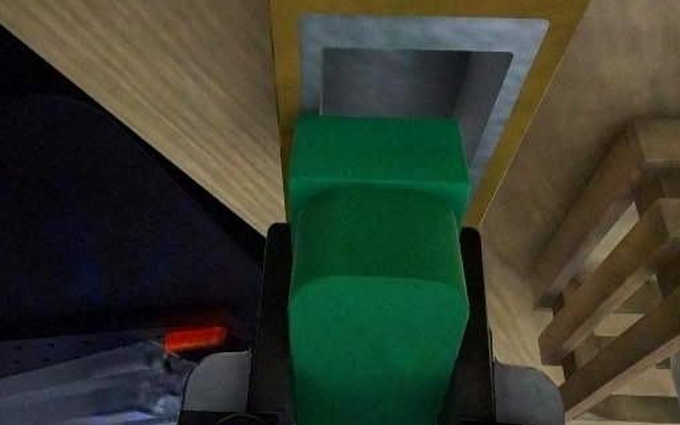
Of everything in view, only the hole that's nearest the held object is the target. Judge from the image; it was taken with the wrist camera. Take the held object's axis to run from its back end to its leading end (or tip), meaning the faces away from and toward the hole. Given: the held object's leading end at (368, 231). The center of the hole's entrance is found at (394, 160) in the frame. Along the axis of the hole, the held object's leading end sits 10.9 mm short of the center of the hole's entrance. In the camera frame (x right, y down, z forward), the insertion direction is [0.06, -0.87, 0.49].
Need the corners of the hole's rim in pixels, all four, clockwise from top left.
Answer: (320, 47), (515, 51), (443, 234), (318, 228)
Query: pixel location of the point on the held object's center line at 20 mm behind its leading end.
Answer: (369, 301)
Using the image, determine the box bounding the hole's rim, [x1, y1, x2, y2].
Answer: [318, 47, 515, 234]
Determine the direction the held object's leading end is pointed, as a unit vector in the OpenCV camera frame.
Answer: [0.08, -0.71, 0.70]
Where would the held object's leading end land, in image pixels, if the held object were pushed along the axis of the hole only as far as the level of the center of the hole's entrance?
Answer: (368, 190)
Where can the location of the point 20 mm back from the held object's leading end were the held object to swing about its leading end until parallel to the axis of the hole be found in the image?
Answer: (368, 313)
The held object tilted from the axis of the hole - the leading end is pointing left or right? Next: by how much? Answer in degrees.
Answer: 1 degree left
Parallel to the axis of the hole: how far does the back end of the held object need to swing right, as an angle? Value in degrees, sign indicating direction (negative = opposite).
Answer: -1
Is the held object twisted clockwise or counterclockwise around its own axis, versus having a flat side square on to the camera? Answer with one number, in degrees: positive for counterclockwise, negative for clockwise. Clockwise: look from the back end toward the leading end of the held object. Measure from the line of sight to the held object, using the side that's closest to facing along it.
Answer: -3
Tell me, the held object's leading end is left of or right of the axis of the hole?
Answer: left
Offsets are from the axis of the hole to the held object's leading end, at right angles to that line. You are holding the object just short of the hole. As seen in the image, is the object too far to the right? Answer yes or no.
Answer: No
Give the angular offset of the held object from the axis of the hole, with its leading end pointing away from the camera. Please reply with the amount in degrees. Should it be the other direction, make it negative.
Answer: 15
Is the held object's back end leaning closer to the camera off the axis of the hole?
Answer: yes
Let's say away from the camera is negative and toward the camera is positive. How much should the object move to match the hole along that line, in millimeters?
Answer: +12.2 mm
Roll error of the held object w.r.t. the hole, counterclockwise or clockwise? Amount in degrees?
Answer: 1 degree counterclockwise
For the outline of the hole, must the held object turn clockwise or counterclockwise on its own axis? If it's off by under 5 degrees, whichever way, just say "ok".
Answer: ok
